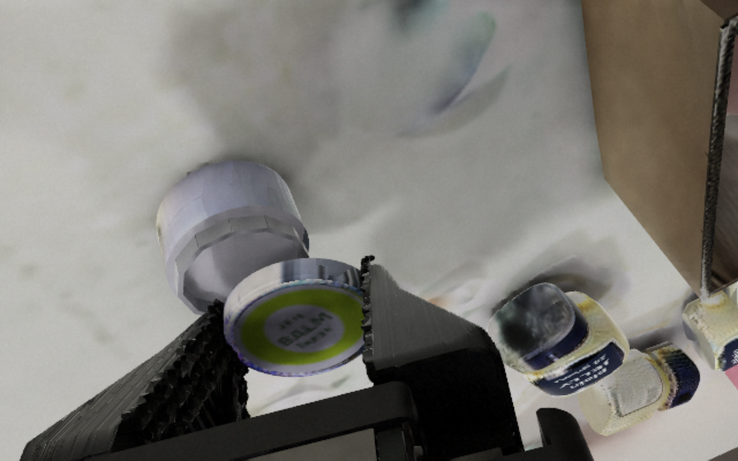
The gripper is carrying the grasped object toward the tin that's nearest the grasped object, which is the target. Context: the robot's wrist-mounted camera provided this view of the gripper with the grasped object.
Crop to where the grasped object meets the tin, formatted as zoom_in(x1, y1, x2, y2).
zoom_in(100, 120, 420, 440)
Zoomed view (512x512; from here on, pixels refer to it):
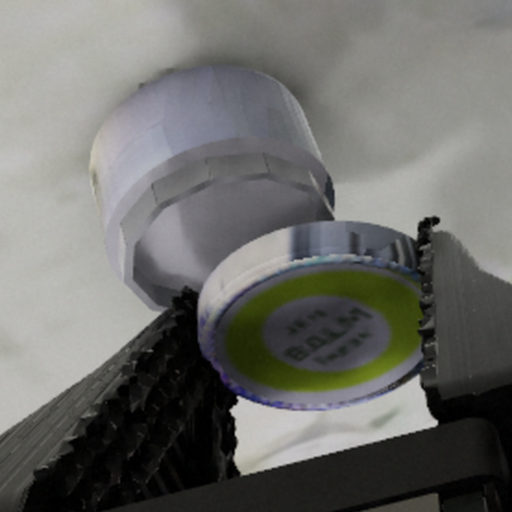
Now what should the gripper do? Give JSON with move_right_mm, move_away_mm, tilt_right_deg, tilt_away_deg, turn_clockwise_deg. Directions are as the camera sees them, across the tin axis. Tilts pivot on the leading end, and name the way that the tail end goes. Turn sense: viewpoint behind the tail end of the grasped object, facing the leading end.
{"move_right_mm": -11.2, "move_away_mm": -6.4, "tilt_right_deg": 12, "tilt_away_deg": 3, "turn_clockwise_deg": 0}
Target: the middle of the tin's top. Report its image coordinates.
(231,250)
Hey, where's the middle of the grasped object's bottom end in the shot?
(323,306)
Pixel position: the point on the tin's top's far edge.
(254,311)
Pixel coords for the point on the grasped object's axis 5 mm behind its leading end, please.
(326,330)
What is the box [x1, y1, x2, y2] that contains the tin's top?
[124, 174, 334, 319]
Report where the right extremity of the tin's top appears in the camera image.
(334,215)
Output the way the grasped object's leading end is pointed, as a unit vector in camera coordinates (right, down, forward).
[-0.13, -0.71, 0.69]
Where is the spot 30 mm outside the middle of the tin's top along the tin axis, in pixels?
(278,397)
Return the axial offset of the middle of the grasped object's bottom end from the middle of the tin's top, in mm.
12.2
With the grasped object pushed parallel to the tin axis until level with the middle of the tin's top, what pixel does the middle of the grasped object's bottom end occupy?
(303,251)
